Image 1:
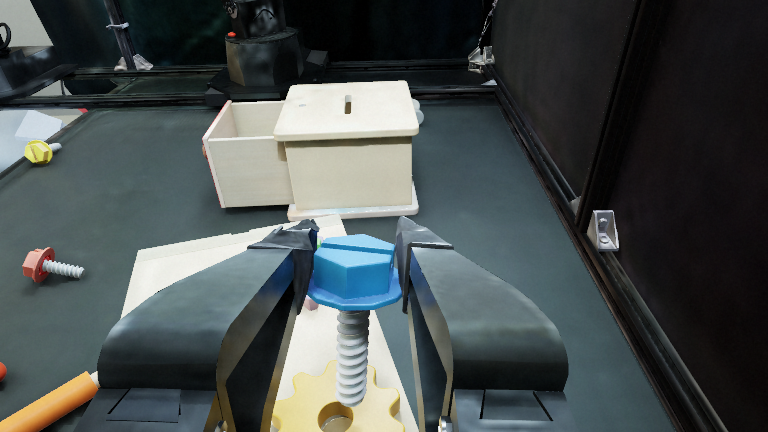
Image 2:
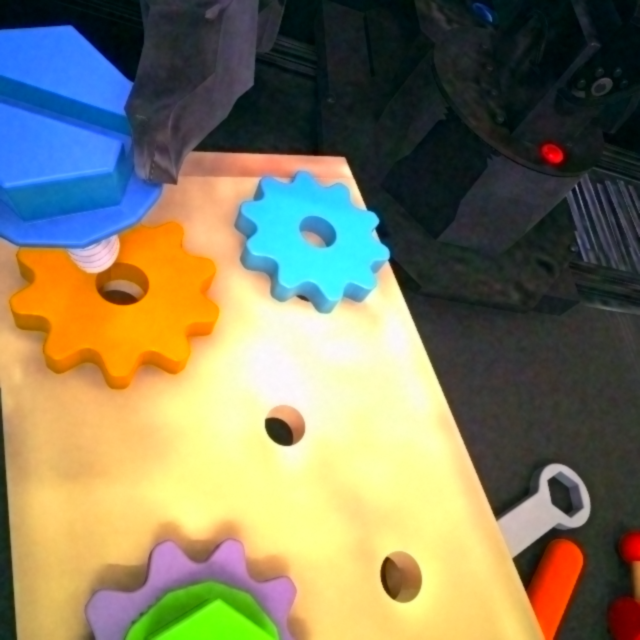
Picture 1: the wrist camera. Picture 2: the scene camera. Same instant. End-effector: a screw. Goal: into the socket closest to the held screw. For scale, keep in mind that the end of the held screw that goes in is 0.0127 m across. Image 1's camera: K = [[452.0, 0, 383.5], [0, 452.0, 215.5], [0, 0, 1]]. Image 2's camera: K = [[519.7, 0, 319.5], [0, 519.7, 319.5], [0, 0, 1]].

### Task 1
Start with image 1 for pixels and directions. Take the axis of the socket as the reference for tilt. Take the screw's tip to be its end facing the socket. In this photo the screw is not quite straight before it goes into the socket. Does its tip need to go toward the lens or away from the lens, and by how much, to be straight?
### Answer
Away from the lens, 15°
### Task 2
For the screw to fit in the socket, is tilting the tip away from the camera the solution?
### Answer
Yes
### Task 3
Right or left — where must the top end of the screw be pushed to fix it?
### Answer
It must be pushed to the left.
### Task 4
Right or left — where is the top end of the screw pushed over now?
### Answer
It is pushed over to the right.
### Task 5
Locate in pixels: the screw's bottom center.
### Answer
[350, 396]
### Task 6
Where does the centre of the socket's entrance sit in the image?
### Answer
[335, 417]
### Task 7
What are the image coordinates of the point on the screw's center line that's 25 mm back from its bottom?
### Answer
[352, 338]
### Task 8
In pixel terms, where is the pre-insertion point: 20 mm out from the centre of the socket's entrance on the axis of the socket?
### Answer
[330, 386]
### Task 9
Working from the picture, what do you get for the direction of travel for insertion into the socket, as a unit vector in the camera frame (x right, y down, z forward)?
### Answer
[0.03, 0.82, 0.57]
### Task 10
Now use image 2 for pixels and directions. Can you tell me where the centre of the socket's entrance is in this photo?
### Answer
[122, 283]
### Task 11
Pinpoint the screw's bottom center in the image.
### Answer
[95, 252]
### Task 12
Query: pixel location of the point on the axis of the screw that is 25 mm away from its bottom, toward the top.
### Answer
[79, 209]
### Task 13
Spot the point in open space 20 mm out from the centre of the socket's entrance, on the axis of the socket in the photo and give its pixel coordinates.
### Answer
[125, 238]
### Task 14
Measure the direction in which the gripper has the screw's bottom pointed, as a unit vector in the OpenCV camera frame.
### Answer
[-0.27, 0.22, 0.94]
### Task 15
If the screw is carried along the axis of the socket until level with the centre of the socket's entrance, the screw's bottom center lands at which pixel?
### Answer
[95, 280]
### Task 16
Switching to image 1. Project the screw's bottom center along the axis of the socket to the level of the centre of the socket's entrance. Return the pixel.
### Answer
[352, 416]
